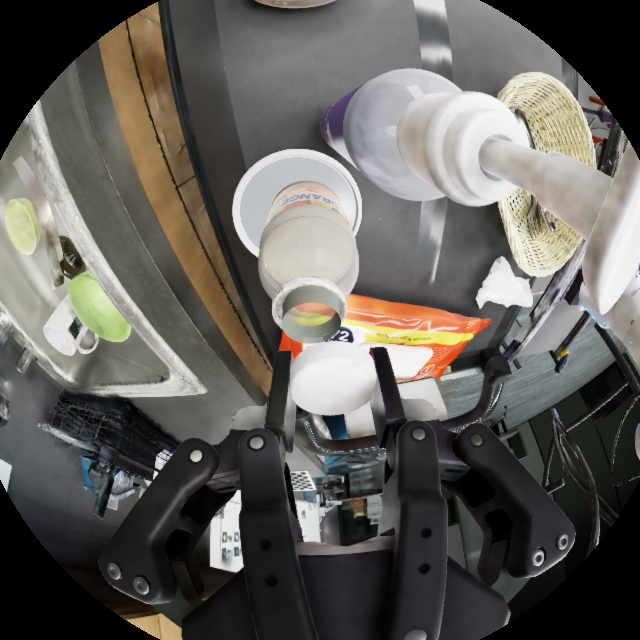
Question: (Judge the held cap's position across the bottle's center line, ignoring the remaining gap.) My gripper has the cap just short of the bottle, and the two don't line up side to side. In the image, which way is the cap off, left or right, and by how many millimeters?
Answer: Right, 8.0 mm
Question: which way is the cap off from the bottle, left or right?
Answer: right
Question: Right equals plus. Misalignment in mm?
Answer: 8.0 mm
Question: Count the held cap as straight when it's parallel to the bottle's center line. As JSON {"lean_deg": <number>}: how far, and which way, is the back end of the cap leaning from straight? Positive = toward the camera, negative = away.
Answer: {"lean_deg": 10}
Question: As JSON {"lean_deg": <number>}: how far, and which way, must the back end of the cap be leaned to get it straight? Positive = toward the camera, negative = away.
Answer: {"lean_deg": -10}
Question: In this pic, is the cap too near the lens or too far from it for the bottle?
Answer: Too far
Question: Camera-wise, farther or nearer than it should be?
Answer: Farther
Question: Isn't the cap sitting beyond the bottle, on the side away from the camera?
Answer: Yes
